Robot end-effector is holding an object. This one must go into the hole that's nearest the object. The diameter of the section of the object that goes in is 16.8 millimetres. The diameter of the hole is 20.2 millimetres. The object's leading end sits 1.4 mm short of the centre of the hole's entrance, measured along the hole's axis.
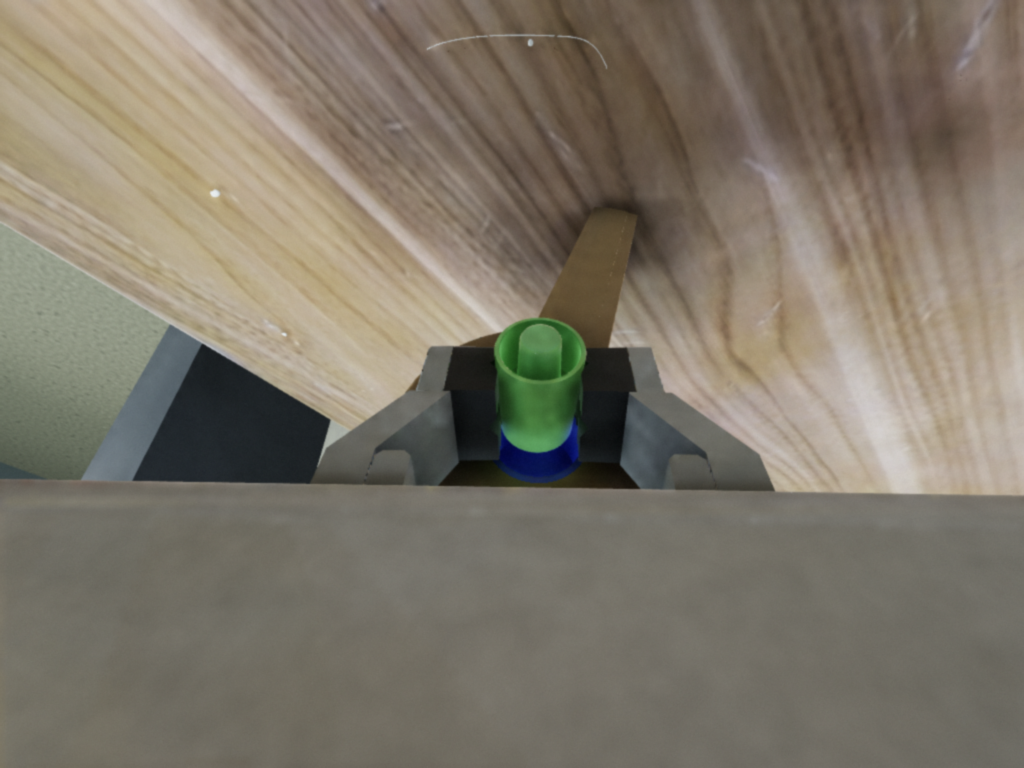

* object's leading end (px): [536, 423]
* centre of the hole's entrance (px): [537, 435]
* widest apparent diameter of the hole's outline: 91 px
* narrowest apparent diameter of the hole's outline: 77 px
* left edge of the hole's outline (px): [491, 431]
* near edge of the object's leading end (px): [533, 453]
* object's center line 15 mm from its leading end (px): [538, 379]
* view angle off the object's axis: 36°
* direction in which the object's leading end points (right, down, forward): [0.00, 0.64, 0.77]
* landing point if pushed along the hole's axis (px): [536, 426]

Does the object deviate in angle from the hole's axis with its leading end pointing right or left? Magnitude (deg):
1° right

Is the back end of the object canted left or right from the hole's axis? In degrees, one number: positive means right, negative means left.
-1

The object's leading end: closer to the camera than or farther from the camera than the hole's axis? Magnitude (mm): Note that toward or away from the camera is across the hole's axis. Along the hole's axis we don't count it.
2.4 mm farther
